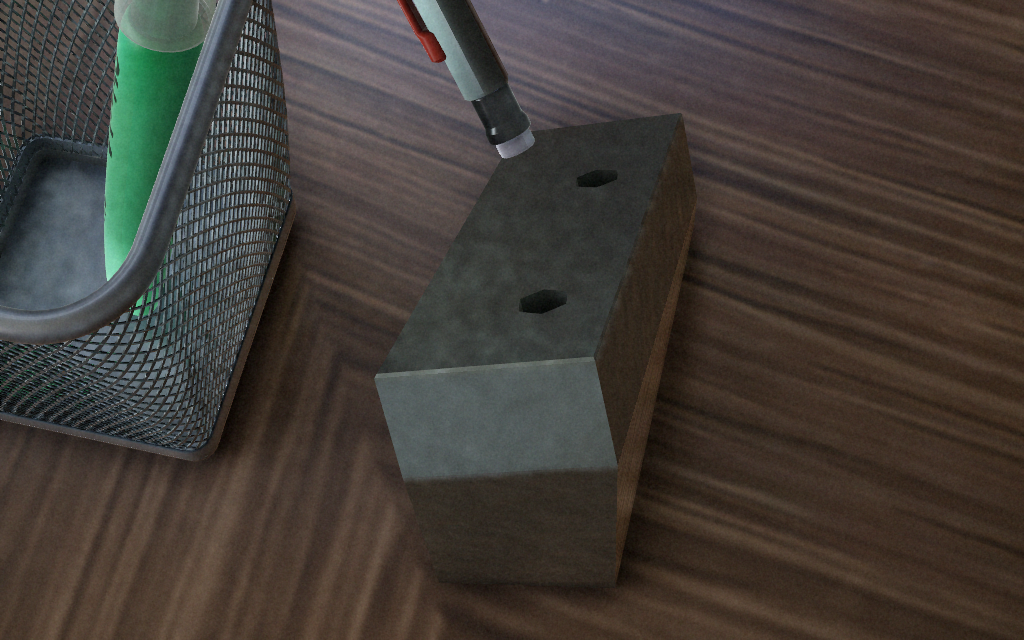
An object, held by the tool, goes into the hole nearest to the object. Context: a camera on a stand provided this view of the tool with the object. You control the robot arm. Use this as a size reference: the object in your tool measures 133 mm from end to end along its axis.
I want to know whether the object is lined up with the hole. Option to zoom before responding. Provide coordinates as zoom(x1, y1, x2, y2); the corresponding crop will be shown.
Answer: zoom(340, 0, 730, 390)
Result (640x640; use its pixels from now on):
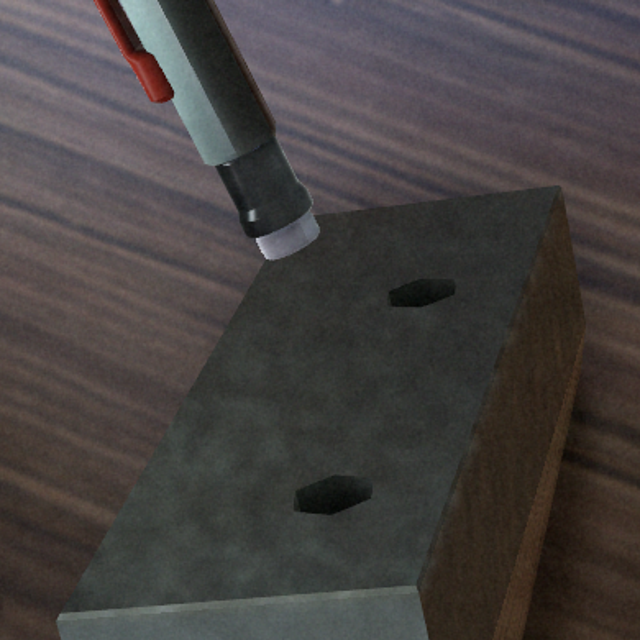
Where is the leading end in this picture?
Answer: [294, 247]
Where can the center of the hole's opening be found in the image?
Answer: [333, 494]
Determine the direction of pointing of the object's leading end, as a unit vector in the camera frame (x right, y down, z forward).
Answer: [0.45, 0.84, 0.29]
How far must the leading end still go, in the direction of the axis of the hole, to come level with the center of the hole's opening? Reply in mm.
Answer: 26.2 mm
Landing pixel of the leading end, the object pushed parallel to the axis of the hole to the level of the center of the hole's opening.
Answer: [344, 470]
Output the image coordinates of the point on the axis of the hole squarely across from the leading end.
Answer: [281, 268]
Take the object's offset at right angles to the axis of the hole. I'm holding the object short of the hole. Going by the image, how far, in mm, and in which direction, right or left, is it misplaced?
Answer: 1.8 mm, right
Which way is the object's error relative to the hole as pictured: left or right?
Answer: Right
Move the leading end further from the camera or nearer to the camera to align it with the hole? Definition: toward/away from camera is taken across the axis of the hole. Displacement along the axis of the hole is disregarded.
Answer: Nearer
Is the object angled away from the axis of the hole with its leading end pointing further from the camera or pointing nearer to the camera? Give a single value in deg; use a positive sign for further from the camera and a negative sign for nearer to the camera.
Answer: -7.8
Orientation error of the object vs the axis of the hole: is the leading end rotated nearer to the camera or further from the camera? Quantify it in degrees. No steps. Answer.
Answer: Nearer, 7.8°
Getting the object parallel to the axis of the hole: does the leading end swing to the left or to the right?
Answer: Left
